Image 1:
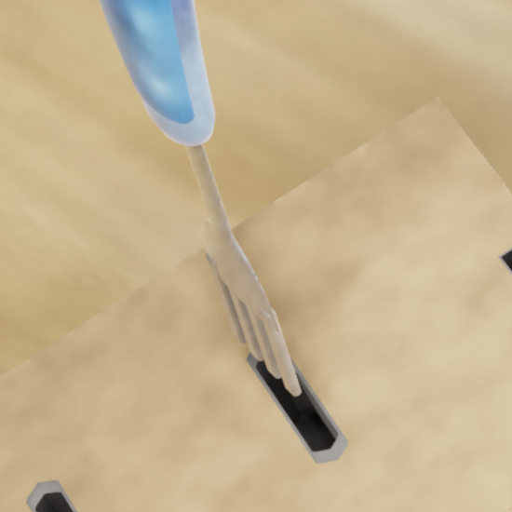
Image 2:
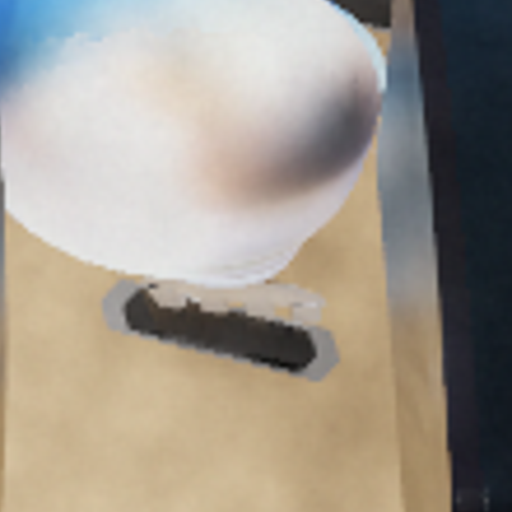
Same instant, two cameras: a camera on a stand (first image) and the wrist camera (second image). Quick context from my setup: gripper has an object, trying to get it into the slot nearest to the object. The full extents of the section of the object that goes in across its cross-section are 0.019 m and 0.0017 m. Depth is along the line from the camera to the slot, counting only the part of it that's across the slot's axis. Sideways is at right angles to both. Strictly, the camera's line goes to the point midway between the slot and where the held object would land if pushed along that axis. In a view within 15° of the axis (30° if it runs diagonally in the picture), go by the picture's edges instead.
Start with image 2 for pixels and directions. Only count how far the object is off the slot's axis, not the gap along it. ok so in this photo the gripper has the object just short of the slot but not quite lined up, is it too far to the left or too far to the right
too far to the right
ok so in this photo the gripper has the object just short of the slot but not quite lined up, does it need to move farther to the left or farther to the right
farther to the left
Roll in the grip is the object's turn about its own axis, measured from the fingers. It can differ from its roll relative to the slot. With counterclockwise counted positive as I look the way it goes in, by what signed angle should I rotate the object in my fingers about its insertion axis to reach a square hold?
7.5°
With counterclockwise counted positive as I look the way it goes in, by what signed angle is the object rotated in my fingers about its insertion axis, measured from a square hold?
-7.5°
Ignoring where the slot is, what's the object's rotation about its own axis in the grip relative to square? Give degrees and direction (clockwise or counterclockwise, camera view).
7.5° clockwise
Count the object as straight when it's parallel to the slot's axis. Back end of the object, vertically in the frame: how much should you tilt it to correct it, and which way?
8.4°, up
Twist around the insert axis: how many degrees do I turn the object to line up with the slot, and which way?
7.9°, clockwise
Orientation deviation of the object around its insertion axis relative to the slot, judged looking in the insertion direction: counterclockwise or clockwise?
counterclockwise
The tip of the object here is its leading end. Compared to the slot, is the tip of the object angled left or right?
Left.
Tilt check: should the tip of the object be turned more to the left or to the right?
right
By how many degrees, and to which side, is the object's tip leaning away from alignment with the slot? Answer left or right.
1.6 degrees, left
